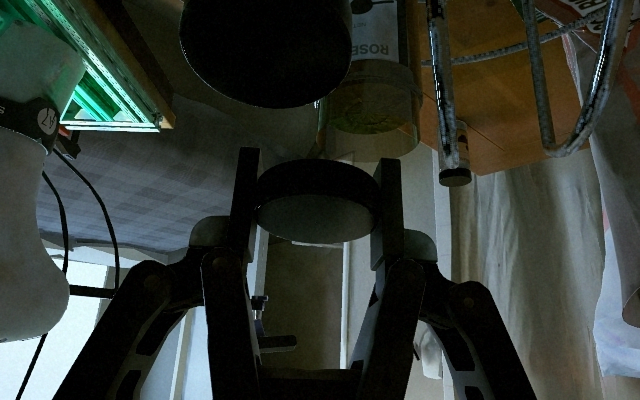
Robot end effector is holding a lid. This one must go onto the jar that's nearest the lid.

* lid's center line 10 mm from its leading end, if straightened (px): [316, 217]
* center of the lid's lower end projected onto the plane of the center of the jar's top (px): [321, 110]
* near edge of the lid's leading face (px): [314, 158]
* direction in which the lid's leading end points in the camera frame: [0.04, -0.89, 0.46]

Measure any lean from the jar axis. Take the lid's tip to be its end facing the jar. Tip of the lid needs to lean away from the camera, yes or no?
No

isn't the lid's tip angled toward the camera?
no
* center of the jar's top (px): [367, 112]
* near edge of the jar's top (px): [371, 83]
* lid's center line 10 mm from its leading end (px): [316, 216]
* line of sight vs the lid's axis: 62°
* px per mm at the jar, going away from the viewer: 1.4
